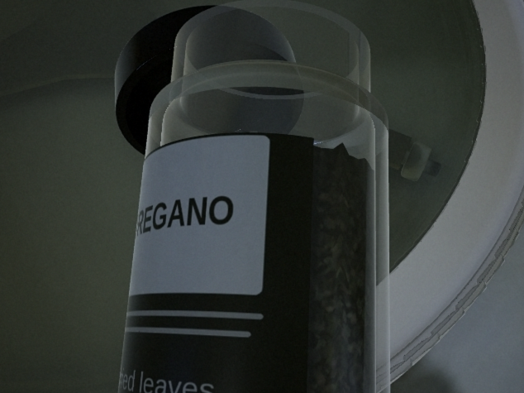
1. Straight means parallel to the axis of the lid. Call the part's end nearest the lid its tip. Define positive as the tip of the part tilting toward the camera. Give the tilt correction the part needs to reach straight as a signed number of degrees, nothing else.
-17
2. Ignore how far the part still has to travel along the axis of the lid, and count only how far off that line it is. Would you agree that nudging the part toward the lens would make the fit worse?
Yes
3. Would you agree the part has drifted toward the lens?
Yes
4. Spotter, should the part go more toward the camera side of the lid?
No
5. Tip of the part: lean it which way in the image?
Left
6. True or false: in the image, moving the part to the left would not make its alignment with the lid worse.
True
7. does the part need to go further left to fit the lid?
yes
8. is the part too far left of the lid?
no
